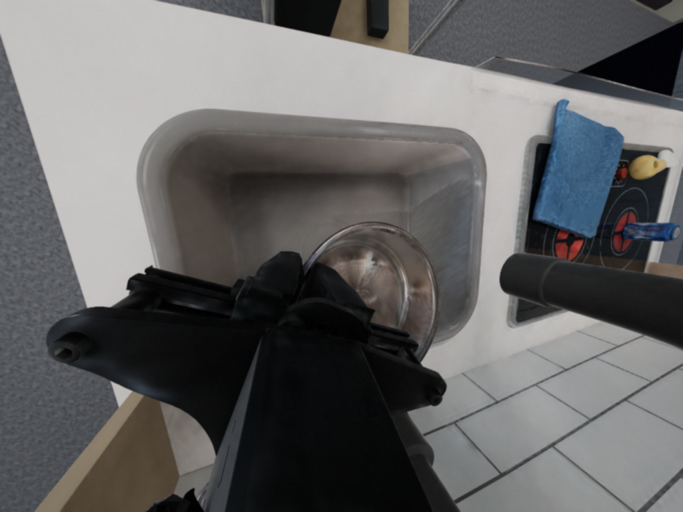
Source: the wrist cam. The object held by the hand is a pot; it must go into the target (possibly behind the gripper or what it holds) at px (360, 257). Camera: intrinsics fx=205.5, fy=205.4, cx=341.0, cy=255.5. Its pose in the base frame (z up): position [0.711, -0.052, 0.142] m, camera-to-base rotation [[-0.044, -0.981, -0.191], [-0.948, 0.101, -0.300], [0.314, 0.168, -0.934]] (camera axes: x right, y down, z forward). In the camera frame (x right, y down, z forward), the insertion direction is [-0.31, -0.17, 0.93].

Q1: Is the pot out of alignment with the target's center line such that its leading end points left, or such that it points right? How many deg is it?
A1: Left, 5°
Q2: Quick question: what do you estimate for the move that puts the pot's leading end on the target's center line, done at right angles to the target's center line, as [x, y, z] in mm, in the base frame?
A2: [26.5, -9.9, 0.0]
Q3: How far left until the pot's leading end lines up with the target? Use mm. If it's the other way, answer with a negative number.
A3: -8.7
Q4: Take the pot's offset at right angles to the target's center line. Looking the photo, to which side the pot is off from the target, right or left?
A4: Left
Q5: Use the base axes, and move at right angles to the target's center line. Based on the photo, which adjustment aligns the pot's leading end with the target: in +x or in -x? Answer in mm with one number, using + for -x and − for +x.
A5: -26.5
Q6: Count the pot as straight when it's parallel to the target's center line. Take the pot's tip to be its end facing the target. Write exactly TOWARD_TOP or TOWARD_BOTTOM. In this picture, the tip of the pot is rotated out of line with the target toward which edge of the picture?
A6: TOWARD_BOTTOM
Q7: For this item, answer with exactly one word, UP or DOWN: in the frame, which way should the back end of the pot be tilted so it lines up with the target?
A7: DOWN
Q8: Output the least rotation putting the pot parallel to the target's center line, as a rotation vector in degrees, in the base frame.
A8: [-6, -9, 0]
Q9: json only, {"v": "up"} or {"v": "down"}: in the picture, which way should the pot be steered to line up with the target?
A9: {"v": "up"}
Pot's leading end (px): [353, 298]
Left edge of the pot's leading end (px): [292, 308]
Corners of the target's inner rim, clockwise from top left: [143, 119], [483, 143], [469, 326], [205, 401]
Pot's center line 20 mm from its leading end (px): [368, 304]
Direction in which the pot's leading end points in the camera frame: [-0.40, -0.01, 0.92]
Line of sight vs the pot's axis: 29°
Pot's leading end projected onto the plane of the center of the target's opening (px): [348, 293]
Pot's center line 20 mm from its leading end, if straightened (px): [366, 310]
